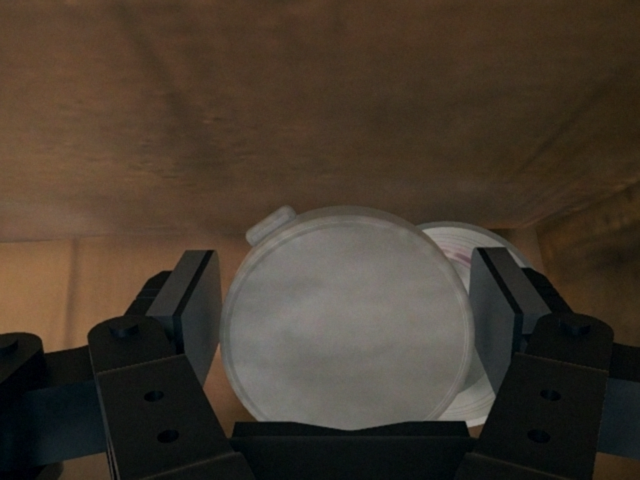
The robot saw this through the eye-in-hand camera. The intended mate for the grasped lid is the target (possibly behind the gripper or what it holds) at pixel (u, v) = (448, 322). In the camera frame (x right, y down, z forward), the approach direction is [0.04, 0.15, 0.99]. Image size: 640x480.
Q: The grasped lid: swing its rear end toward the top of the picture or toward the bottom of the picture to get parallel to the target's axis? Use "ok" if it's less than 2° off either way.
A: Up

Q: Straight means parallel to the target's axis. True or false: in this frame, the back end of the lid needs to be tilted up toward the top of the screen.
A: True

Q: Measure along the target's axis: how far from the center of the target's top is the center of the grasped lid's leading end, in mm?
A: Can't tell exactly from nearly end-on: probably 6 to 23 mm. A side view would settle it.

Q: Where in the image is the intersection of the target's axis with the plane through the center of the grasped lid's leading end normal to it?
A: [457, 321]

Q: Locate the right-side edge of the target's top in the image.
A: [553, 322]

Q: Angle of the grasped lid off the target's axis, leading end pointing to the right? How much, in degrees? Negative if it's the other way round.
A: -1

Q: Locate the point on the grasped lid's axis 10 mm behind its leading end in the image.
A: [346, 339]

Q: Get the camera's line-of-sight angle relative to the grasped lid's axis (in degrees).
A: 21

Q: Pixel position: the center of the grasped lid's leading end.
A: [345, 322]

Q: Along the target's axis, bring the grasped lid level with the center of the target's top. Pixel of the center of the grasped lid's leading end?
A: [345, 323]

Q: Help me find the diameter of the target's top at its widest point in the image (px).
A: 212

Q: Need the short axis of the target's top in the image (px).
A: 203

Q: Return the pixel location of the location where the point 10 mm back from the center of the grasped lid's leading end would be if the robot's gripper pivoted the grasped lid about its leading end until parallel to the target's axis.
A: [345, 320]

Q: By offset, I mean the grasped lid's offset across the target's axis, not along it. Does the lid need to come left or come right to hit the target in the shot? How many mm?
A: Right, 25.4 mm
